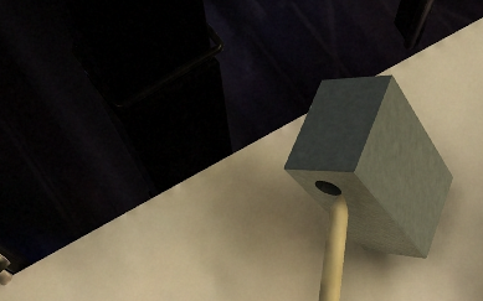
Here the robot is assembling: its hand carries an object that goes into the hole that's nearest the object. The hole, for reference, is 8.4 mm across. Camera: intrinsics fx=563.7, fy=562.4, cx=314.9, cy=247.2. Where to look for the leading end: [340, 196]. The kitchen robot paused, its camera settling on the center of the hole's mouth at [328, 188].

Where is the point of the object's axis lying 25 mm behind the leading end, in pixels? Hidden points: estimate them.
[331, 278]

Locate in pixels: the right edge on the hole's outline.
[341, 193]

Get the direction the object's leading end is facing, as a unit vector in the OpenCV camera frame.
[0.12, -0.94, 0.32]

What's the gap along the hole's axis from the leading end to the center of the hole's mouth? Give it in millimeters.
1.9 mm

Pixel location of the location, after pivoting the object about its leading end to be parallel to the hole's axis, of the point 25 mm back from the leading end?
[310, 273]

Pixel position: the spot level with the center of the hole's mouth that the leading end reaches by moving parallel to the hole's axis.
[342, 190]

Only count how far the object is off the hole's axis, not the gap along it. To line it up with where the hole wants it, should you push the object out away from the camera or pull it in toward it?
Push out

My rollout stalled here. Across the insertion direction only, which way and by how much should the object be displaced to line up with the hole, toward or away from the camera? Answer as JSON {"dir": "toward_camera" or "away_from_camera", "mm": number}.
{"dir": "away_from_camera", "mm": 2.2}

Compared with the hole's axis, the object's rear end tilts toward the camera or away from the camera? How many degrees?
toward, 2°

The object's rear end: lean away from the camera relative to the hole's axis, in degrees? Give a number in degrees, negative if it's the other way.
-2

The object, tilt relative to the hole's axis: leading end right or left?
left

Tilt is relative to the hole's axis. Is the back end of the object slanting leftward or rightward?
It slants rightward.
